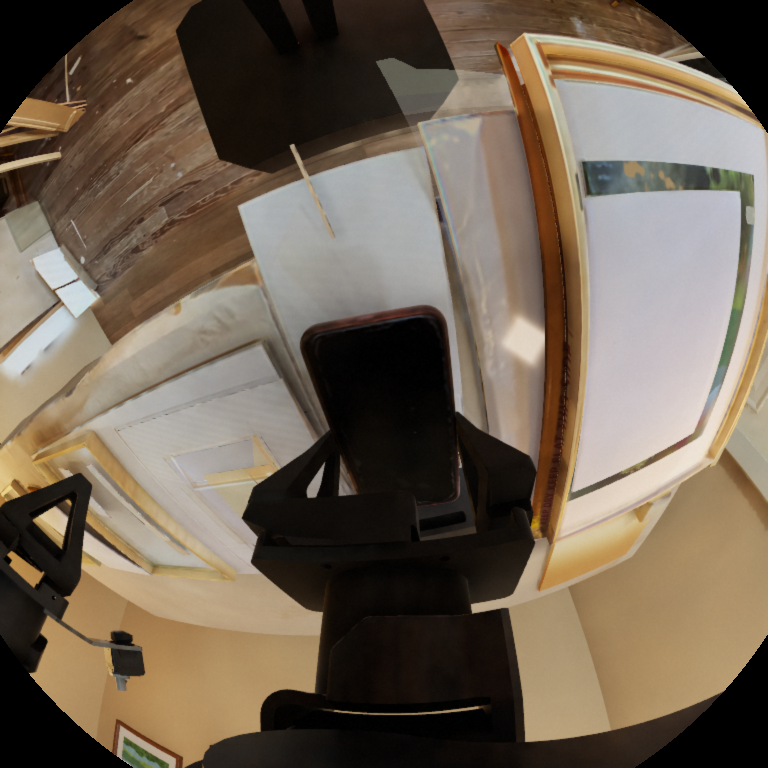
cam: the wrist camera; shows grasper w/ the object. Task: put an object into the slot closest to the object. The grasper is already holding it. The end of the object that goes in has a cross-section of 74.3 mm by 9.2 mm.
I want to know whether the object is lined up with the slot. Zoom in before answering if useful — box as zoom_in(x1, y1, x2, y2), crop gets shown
zoom_in(250, 300, 600, 650)
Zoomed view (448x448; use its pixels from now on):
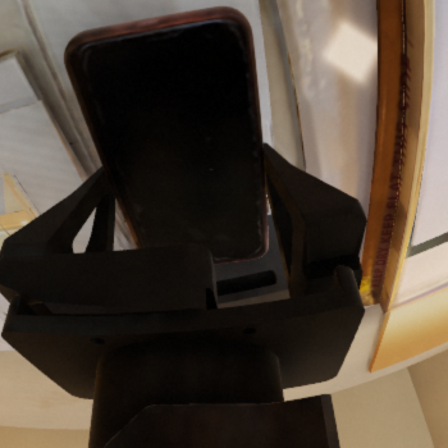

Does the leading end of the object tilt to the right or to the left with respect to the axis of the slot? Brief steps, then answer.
Leading end at [207, 260]
50 mm back along its center line: [193, 206]
If it were straight, that would be at [186, 208]
The difference has a component of 7.7 px to the right
At about 1.96 px/mm, that's 7.7 / 1.96 = 3.9 mm
Its rear end leans asin(3.9 / 50) = 4° that way, so its leading end points to the left
Final answer: left

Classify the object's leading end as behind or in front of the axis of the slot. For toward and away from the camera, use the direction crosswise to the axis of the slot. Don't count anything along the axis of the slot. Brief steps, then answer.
Leading end at [207, 260], slot at [215, 288]
Gap along the axis ≈ 20.1 mm
Pushed straight in, it lands at [213, 277]
Its miss has a component of 11.4 px away from the viewer
Scale that way ≈ 1.31 px/mm
Offset = 11.4 / 1.31 = 8.7 mm
Final answer: behind

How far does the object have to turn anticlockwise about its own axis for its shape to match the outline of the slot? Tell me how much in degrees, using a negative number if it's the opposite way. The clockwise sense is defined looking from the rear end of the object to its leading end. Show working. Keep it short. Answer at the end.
Across its leading end, its midline runs from [156, 265] to [258, 254]
Matched to the slot, that would run from [156, 267] to [258, 252]
So it's rolled about 3° clockwise
Final answer: 3
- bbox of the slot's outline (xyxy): [156, 270, 277, 305]
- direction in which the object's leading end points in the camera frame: [0.20, 0.82, 0.54]
